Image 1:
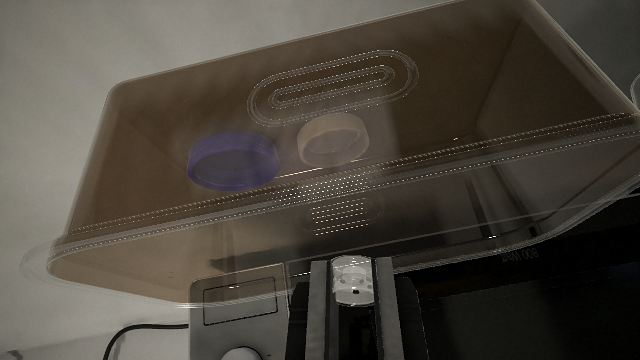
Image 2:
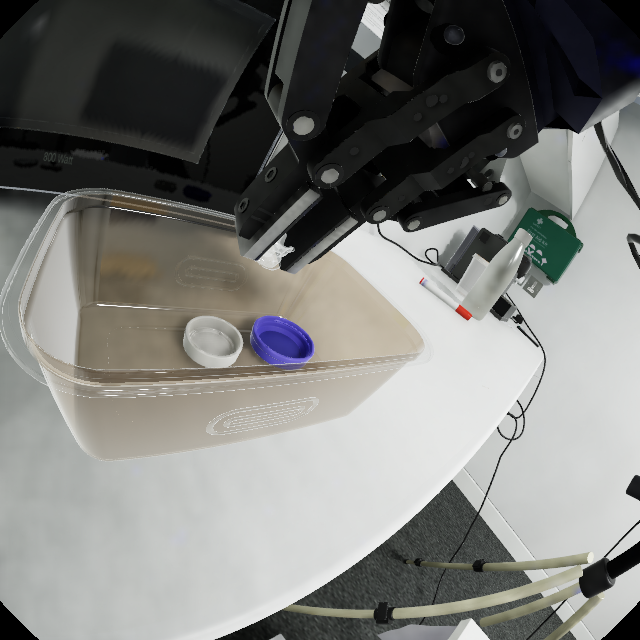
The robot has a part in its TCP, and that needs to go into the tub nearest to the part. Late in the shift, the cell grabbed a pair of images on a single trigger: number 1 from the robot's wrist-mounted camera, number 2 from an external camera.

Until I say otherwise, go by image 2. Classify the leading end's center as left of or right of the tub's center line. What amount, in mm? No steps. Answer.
2 mm left

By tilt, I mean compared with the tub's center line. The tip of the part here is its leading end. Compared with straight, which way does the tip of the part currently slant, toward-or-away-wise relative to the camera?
Away from the camera

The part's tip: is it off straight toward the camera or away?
Away, by 5°.

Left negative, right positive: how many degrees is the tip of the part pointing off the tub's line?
-17°

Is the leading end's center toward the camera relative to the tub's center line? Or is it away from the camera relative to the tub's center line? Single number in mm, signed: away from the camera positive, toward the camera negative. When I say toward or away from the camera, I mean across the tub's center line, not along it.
+4

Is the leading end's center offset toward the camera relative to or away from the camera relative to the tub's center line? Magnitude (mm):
4 mm away
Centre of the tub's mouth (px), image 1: [352, 253]
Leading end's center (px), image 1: [354, 264]
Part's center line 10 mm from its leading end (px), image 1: [353, 292]
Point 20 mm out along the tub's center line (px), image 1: [364, 313]
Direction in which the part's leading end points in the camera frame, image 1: [0.08, -0.80, 0.60]
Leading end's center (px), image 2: [260, 254]
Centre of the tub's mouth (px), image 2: [260, 266]
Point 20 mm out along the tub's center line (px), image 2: [281, 222]
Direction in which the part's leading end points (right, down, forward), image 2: [-0.70, 0.58, 0.41]
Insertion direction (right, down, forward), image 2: [-0.47, 0.76, 0.44]
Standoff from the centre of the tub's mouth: 3 mm
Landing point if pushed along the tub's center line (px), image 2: [257, 260]
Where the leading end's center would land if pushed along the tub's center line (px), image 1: [352, 256]

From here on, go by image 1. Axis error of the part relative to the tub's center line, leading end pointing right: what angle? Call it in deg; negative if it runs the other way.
+12

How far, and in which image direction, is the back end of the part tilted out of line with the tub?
12° to the left
